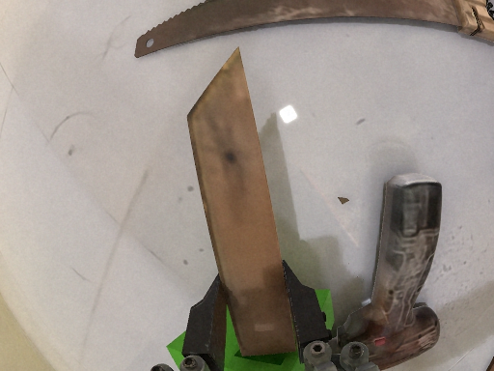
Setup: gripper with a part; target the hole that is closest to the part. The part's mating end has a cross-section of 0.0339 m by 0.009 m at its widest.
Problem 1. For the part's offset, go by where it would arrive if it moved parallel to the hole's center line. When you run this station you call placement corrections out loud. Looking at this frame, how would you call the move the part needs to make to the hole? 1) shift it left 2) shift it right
1
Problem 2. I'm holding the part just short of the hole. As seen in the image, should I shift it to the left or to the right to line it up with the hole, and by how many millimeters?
To the left, 6.9 mm
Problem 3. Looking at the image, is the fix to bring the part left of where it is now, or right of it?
The fix is to bring it left.
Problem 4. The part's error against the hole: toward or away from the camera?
Toward
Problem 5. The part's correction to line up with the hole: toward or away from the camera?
Away
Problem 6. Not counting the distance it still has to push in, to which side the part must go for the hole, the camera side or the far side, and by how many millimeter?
To the far side, 1.9 mm.
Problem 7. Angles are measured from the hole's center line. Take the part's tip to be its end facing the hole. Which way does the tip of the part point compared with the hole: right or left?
Left
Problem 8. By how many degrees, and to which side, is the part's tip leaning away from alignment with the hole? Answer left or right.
4 degrees, left
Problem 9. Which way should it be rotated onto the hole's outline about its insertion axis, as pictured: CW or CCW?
CW
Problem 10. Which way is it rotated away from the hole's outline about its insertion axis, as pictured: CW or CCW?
CCW
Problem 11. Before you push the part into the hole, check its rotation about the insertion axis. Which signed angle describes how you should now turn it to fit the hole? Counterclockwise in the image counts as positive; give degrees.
-26°
